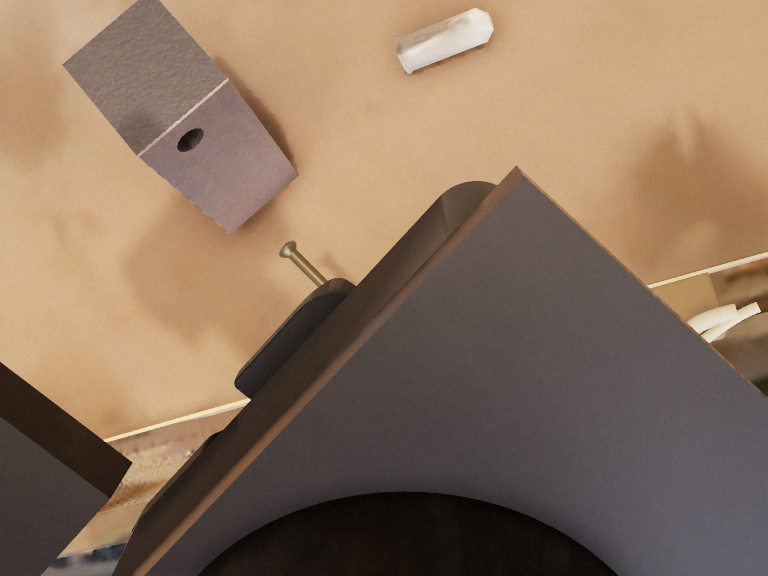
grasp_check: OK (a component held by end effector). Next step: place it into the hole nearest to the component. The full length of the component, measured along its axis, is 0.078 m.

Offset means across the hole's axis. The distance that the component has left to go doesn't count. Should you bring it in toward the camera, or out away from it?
In toward the camera
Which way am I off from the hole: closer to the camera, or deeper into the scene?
Deeper into the scene.
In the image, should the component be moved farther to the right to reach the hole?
No
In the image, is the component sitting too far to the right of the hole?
Yes
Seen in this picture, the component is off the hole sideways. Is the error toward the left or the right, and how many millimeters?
Toward the right, 1 mm
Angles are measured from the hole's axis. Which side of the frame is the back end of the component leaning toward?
Right
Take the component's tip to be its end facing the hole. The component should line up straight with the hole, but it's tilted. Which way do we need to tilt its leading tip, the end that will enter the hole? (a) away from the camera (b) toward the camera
a
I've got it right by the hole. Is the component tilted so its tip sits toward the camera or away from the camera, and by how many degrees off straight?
Tip toward the camera, 9°
